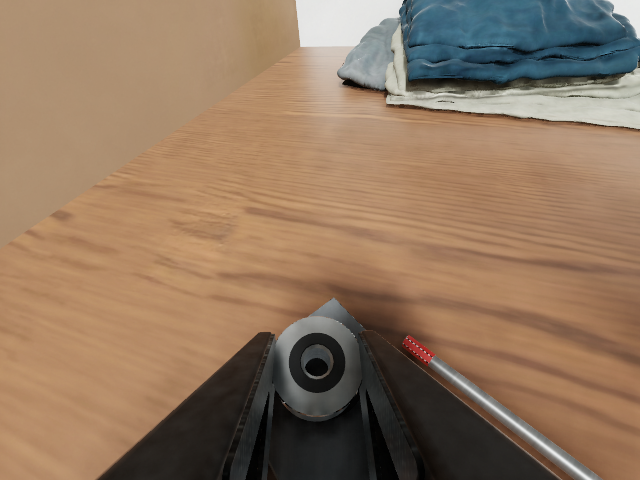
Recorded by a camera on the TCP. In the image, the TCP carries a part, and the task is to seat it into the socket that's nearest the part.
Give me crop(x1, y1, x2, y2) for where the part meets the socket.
crop(250, 290, 420, 460)
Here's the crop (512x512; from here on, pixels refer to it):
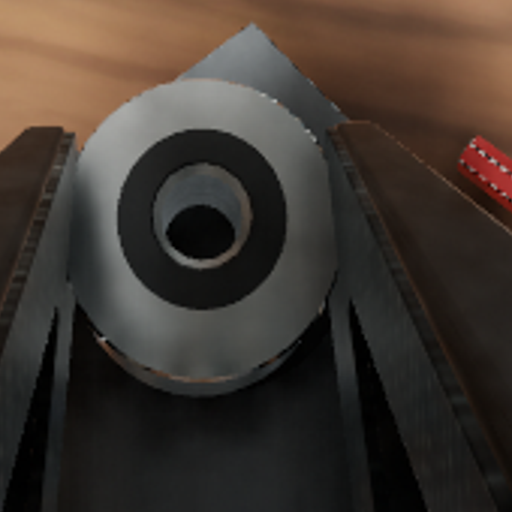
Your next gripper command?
Swing the part's back end 4.4° left and 6.4° farther from the camera, pivoting on its lower end. Move the part 3 mm right and 1 mm farther from the camera. Then guide it straight in.
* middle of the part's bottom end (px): (200, 245)
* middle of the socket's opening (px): (224, 245)
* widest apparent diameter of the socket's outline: 265 px
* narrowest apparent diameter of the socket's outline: 247 px
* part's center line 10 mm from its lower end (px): (201, 223)
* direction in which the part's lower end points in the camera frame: [-0.03, 0.62, 0.78]
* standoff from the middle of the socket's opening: 6 mm
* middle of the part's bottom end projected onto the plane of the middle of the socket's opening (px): (204, 262)
